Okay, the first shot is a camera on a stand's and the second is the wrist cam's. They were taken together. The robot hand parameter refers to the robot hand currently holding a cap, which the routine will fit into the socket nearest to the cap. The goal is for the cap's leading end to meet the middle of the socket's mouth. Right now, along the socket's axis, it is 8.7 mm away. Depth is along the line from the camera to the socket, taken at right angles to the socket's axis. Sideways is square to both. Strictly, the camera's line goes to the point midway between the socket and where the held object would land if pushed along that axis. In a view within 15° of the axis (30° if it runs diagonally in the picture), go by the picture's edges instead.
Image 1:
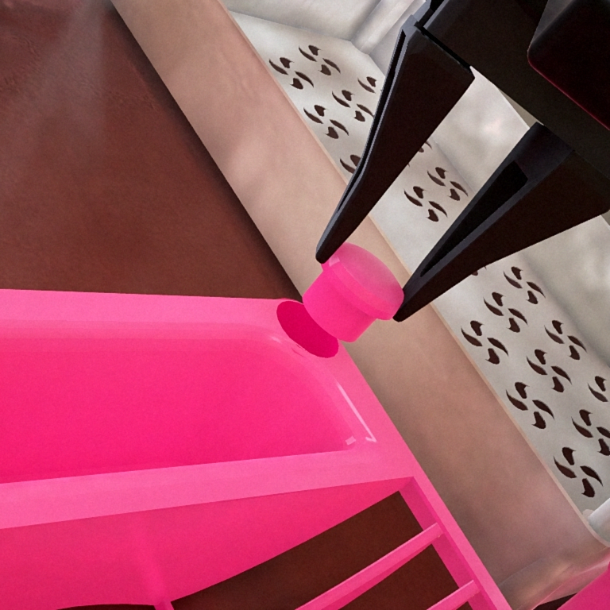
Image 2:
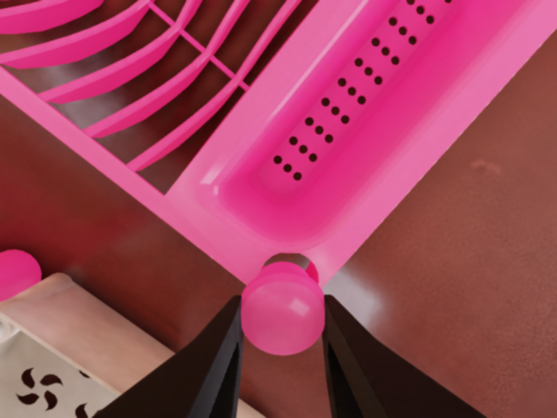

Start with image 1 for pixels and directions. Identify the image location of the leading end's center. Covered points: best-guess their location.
(330, 316)

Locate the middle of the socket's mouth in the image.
(307, 329)

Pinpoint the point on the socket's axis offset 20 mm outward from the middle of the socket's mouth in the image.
(344, 287)

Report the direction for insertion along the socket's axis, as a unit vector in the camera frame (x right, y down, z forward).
[-0.57, 0.66, 0.49]

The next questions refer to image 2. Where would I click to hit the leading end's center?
(282, 288)

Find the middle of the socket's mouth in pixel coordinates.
(288, 279)

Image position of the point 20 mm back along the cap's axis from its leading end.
(282, 319)

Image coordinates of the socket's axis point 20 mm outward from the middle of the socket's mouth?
(291, 301)

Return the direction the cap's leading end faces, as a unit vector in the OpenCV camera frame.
[0.01, -0.27, 0.96]

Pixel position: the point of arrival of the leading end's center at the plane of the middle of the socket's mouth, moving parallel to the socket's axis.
(282, 279)

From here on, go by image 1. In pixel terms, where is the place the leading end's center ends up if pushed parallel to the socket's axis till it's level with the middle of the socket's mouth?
(314, 334)

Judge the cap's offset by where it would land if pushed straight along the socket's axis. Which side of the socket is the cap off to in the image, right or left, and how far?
Right, 3 mm

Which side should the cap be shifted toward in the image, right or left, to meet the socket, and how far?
Left, 3 mm

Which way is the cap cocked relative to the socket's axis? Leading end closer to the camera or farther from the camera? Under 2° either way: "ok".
closer

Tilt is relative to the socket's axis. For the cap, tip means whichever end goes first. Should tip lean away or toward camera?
away
